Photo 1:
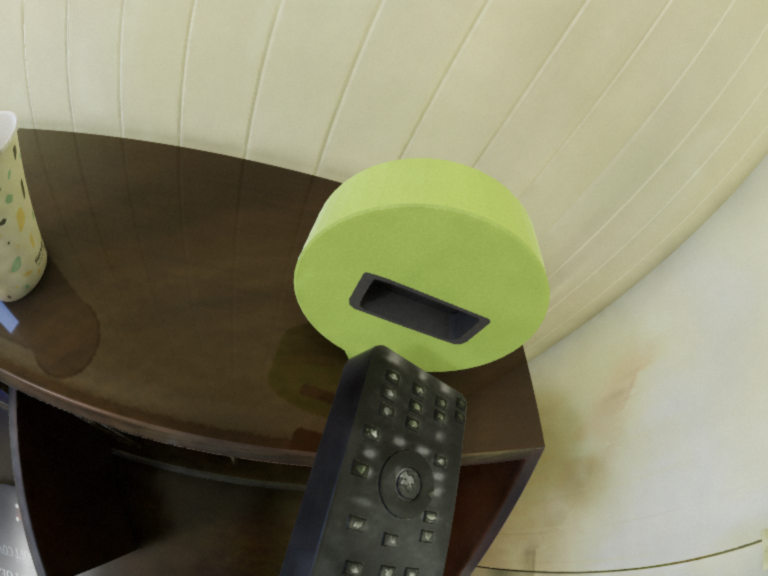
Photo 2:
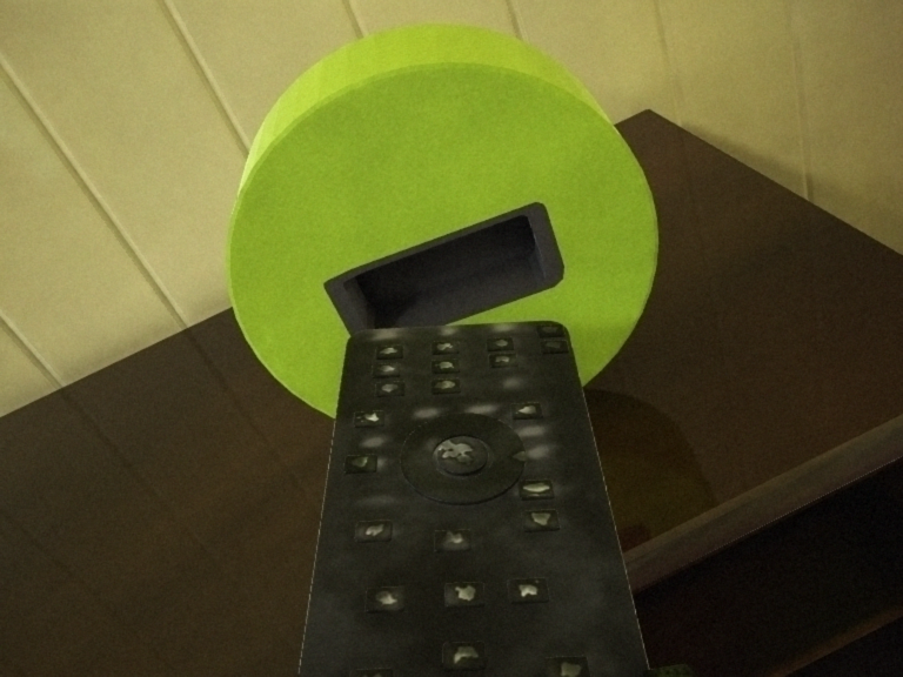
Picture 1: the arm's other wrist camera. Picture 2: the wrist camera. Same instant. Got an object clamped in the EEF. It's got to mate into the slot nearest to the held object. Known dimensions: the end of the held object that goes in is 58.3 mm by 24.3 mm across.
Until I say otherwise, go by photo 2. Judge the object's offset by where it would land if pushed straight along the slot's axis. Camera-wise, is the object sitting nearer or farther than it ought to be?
farther
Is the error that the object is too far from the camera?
Yes
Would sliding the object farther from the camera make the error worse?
Yes
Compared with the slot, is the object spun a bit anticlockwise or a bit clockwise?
clockwise
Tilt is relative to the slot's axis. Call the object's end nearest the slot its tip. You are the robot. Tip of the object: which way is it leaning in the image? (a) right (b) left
a
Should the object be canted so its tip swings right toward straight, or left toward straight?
Left
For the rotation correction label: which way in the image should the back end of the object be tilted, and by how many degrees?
Right, 4°
